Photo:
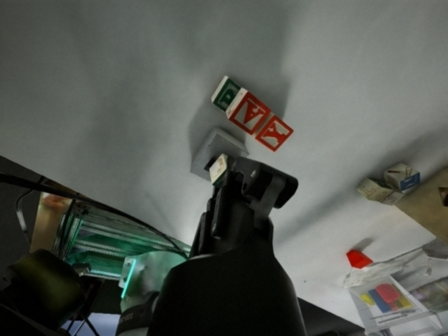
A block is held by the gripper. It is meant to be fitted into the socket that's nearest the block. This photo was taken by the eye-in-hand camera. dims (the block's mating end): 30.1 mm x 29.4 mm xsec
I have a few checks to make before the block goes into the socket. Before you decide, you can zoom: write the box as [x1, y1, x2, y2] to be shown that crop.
[180, 130, 280, 230]
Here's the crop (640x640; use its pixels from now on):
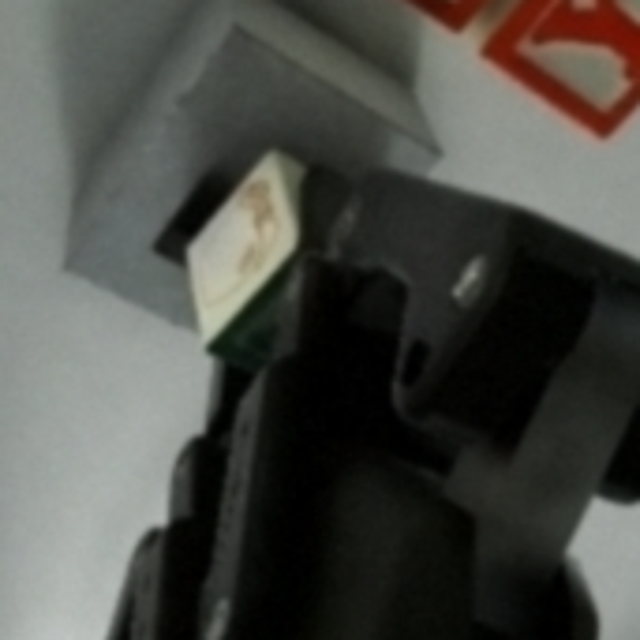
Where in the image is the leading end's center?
(283, 229)
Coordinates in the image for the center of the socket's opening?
(254, 229)
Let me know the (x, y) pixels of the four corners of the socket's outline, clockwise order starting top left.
(231, 135), (360, 209), (274, 313), (148, 249)
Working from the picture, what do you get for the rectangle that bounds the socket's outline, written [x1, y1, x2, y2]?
[148, 135, 360, 313]
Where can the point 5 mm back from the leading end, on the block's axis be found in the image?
(288, 243)
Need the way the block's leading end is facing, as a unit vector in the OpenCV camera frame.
[-0.19, -0.61, 0.77]
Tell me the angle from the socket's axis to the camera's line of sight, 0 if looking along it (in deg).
32
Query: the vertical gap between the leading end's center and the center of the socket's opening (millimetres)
2.8
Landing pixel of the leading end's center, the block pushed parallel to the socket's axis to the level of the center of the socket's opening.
(282, 221)
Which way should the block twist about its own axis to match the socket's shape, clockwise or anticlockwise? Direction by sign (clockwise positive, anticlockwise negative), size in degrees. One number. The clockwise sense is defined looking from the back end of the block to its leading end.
-3
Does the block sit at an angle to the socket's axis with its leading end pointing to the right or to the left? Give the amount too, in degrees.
5 degrees left
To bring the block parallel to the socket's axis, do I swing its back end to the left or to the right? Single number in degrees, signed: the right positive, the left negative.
-5
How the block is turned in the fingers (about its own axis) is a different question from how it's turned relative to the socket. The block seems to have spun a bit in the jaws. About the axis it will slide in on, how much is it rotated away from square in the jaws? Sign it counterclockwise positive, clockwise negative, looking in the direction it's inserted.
-11°
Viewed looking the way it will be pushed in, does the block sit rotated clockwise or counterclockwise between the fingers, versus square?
clockwise
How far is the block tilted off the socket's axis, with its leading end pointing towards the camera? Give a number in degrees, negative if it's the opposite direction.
6
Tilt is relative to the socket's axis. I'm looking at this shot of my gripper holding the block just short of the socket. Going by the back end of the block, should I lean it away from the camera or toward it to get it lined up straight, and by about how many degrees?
Toward the camera, 6°
